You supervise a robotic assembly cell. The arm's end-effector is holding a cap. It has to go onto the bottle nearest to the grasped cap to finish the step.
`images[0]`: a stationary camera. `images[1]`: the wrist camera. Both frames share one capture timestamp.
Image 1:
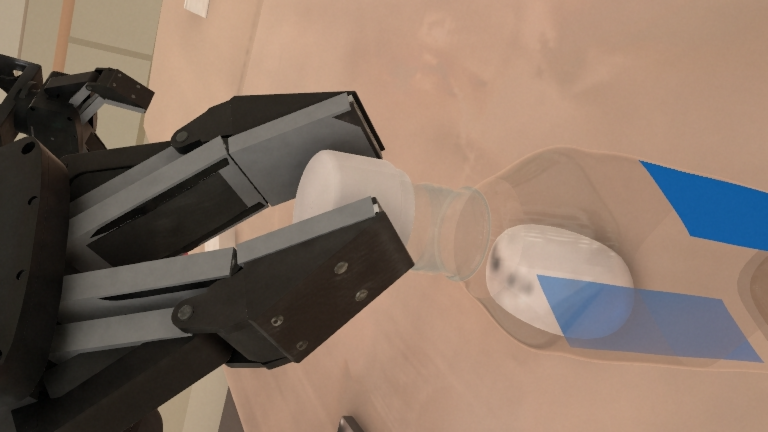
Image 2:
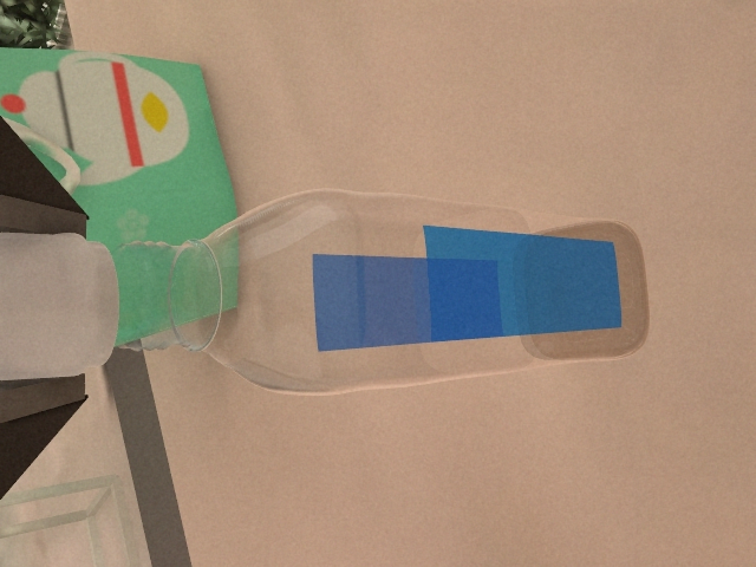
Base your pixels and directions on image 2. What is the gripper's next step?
Shift the cap 1.8 mm up in the image. Then push it straight on.
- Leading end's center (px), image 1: (390, 218)
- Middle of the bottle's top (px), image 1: (414, 226)
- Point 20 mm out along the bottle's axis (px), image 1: (353, 216)
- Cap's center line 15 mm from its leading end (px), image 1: (343, 210)
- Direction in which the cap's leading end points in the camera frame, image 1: [0.88, 0.15, 0.44]
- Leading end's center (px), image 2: (98, 303)
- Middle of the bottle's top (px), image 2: (130, 295)
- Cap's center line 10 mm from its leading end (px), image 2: (51, 304)
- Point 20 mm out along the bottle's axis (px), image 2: (39, 296)
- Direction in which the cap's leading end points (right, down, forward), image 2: [0.76, 0.00, 0.65]
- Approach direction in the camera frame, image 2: [0.76, 0.00, 0.65]
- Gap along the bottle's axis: 7.6 mm
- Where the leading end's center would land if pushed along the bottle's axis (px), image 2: (130, 303)
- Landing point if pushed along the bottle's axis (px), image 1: (413, 222)
